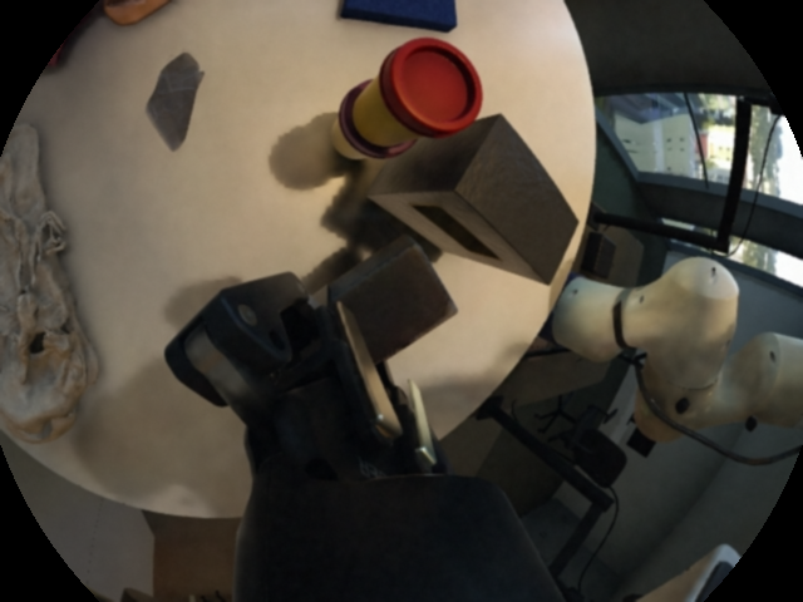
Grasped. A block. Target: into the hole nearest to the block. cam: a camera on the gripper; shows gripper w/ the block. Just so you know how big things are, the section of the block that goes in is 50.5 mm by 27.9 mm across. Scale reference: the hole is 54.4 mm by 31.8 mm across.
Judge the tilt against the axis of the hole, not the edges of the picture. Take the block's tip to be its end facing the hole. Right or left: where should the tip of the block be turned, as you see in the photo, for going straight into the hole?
left
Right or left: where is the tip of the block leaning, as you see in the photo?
right
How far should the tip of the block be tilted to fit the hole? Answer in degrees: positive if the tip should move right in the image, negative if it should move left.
-26°
